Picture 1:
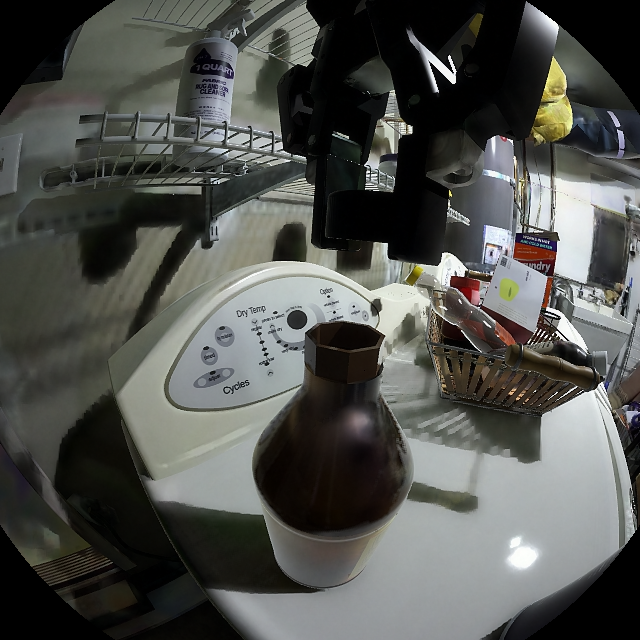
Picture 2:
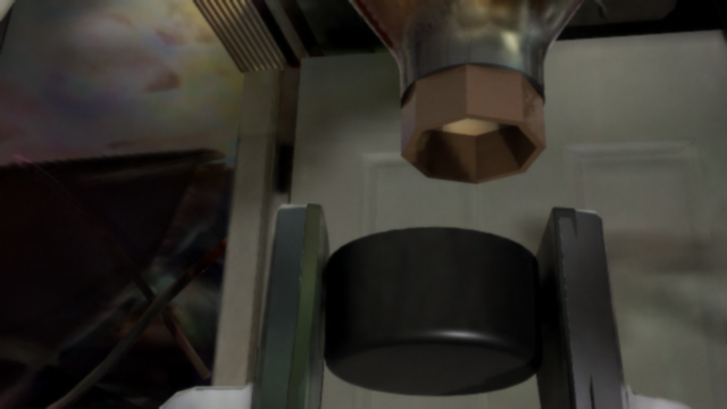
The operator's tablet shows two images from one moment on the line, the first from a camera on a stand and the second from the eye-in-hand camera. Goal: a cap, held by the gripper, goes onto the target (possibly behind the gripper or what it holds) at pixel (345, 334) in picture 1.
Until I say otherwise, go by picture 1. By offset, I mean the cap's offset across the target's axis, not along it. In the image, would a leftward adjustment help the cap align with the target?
Yes
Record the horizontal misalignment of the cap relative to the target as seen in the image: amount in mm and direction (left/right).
5.3 mm right
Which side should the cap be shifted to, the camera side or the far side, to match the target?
The camera side, 16.7 mm.
